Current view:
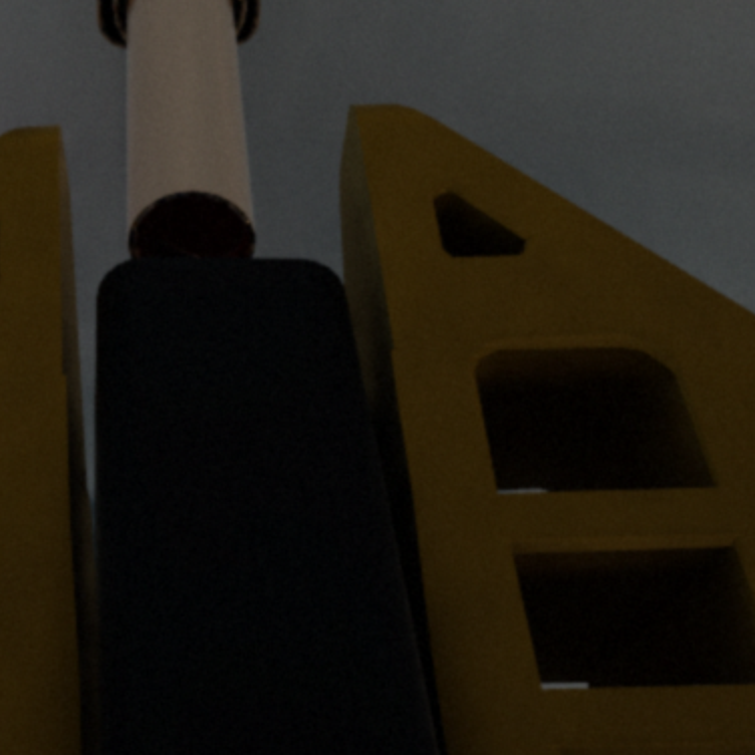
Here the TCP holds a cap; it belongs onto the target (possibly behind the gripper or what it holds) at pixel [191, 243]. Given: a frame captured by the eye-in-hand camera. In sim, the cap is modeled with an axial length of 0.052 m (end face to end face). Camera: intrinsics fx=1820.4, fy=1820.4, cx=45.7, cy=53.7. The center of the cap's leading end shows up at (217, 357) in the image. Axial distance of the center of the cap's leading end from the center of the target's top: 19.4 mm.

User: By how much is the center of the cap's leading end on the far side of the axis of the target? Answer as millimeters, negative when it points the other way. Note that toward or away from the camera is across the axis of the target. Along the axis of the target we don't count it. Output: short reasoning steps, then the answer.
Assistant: Leading end at (217, 357), target at (191, 243)
Gap along the axis ≈ 19.4 mm
Pushed straight on, it lands at (205, 172)
Its miss has a component of 70.4 px to the near side
Scale that way ≈ 11.43 px/mm
Offset = 70.4 / 11.43 = 6.2 mm
Answer: -6.2
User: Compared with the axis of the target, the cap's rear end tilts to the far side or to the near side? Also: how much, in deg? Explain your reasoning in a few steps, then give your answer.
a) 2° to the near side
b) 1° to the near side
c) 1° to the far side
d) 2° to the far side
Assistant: Leading end at (217, 357)
20 mm back along its center line: (241, 605)
If it were straight, that would be at (234, 616)
The difference has a component of 11.3 px to the near side
At about 13.53 px/mm, that's 11.3 / 13.53 = 0.8 mm
Its rear end leans asin(0.8 / 20) = 2° that way, so its leading end points to the far side
Answer: a
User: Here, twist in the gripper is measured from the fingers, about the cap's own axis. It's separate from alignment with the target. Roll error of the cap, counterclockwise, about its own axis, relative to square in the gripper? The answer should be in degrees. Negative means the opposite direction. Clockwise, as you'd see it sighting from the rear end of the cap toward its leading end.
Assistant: -4
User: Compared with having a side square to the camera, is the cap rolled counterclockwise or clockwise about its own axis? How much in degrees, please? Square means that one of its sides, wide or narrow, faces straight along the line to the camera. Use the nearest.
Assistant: clockwise, 7°
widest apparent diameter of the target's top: 131 px
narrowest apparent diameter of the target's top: 103 px
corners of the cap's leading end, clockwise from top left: (97, 256), (349, 259), (330, 452), (94, 449)
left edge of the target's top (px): (126, 246)
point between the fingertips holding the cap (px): (203, 134)
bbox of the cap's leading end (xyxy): [94, 256, 349, 452]
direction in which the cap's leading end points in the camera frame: [0.02, -0.49, 0.87]
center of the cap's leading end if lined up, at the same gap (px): (200, 433)
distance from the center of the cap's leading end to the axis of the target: 6.3 mm
